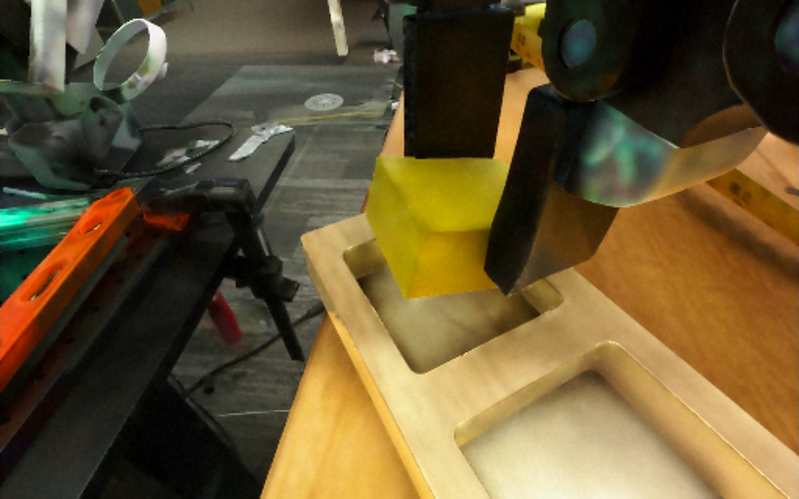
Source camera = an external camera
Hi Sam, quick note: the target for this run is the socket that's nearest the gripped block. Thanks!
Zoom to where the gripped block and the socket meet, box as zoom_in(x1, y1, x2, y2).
zoom_in(330, 139, 690, 499)
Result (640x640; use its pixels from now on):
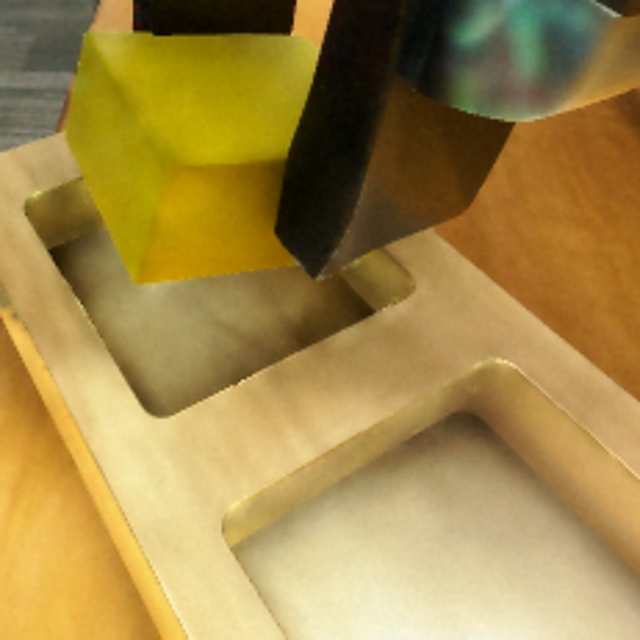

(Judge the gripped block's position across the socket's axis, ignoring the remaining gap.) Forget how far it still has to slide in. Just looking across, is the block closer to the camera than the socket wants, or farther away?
farther away

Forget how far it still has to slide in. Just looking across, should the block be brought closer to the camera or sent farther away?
closer

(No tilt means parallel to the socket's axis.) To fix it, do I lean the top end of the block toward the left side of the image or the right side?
Left side

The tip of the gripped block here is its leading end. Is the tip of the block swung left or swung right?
It's swung left.

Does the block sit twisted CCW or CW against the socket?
It sits twisted 8° CW.

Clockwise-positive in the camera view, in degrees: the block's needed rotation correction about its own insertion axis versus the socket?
-8°

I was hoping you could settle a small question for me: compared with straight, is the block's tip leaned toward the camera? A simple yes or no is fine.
Yes

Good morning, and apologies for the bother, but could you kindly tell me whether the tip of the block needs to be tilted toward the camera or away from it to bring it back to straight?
Away

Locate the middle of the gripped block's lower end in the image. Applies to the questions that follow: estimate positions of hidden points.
(212, 195)

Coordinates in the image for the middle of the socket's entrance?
(206, 242)

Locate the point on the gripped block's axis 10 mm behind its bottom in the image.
(233, 130)

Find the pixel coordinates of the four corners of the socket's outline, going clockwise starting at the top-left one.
(17, 204), (243, 118), (426, 286), (152, 427)

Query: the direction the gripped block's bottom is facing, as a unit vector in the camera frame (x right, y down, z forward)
[-0.19, 0.78, 0.60]

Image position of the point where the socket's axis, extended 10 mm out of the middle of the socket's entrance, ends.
(209, 187)

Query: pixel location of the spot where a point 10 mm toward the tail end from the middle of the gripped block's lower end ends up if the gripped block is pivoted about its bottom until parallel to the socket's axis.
(215, 134)

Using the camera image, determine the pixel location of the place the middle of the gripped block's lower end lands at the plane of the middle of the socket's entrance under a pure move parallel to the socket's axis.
(210, 232)
